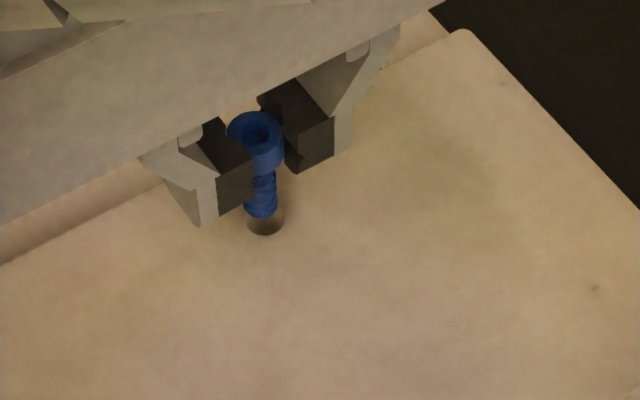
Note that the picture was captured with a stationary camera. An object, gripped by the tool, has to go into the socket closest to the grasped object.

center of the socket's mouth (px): (264, 218)
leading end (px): (260, 204)
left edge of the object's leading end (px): (243, 206)
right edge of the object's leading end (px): (277, 203)
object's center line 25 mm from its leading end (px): (253, 141)
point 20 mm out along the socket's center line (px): (261, 169)
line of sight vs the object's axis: 35°
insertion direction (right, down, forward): [0.01, 0.57, 0.82]
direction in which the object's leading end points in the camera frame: [0.03, 0.57, 0.82]
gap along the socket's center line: 2.2 mm
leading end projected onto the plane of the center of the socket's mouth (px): (260, 210)
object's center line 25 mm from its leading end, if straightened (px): (256, 141)

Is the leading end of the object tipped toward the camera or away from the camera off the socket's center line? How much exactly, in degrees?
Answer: 0°

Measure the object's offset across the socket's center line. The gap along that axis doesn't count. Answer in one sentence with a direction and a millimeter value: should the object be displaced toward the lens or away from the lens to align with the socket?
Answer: It should be displaced 2.5 mm toward the lens.

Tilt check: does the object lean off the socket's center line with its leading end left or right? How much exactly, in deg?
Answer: right, 1°

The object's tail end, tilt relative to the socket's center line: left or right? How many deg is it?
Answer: left, 1°
